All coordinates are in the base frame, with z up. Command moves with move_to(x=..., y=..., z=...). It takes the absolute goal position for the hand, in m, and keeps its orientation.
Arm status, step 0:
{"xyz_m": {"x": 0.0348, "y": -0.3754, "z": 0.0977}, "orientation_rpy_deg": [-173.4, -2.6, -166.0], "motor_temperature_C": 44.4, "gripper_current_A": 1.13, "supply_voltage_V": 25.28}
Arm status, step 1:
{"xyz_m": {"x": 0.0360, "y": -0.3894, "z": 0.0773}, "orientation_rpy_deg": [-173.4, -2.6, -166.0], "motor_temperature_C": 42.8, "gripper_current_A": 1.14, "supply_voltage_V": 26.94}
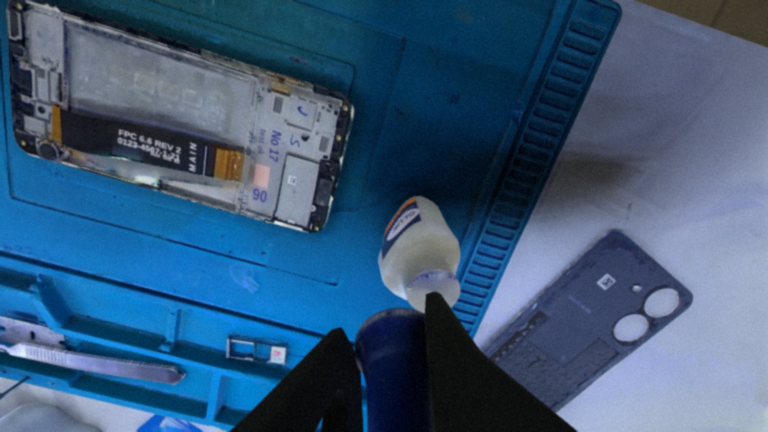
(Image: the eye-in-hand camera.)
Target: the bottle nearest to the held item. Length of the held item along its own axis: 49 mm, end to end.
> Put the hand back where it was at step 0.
move_to(x=0.0348, y=-0.3754, z=0.0977)
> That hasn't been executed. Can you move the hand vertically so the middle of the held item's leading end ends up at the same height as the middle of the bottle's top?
move_to(x=0.0360, y=-0.3894, z=0.0570)
